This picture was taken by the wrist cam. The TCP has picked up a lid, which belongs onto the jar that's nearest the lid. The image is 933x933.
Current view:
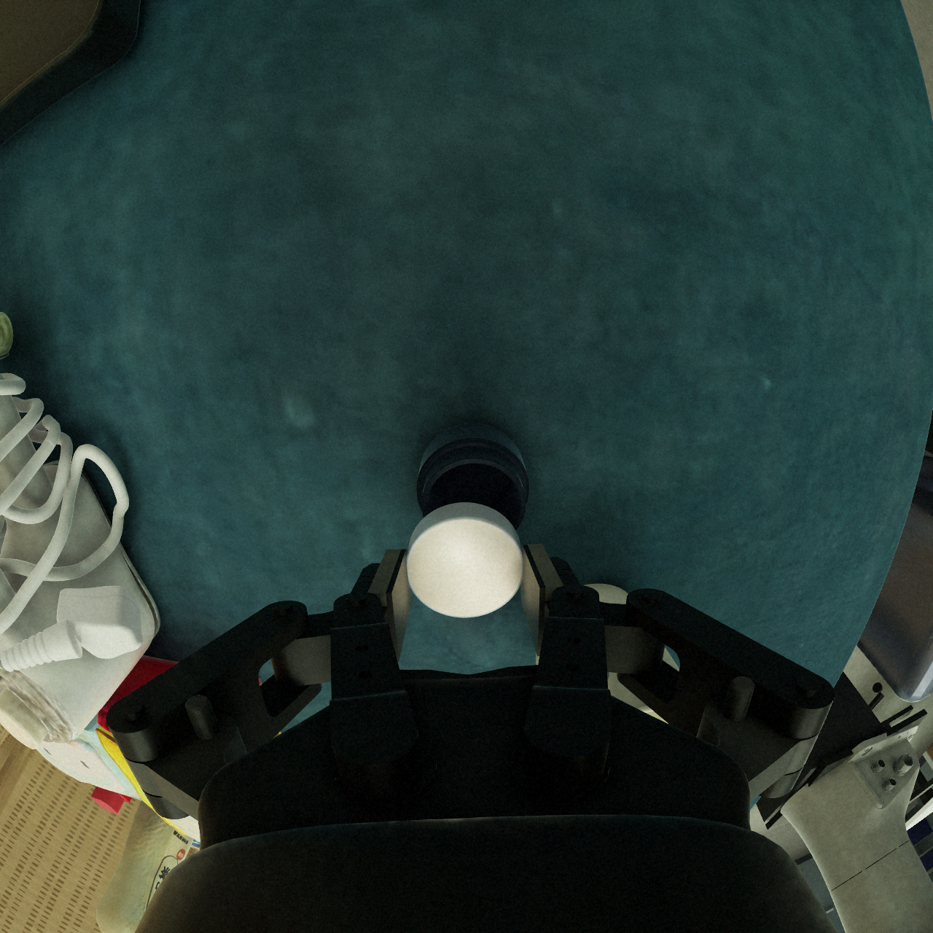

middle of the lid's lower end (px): (464, 553)
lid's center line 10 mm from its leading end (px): (465, 568)
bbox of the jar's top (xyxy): [421, 458, 525, 550]
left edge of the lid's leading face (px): (408, 554)
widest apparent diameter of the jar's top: 105 px
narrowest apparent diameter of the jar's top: 92 px
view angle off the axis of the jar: 28 degrees
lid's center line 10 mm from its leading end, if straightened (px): (464, 569)
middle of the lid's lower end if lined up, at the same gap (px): (473, 510)
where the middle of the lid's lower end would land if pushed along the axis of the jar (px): (464, 549)

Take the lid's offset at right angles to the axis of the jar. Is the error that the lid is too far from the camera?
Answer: Yes

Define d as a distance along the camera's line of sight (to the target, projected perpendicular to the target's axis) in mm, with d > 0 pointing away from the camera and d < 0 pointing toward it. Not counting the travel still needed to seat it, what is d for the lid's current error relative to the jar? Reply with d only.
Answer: 17

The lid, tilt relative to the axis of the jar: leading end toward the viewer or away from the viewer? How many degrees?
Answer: away, 4 degrees

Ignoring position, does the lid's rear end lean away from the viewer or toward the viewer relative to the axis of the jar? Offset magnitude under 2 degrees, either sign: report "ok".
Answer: toward
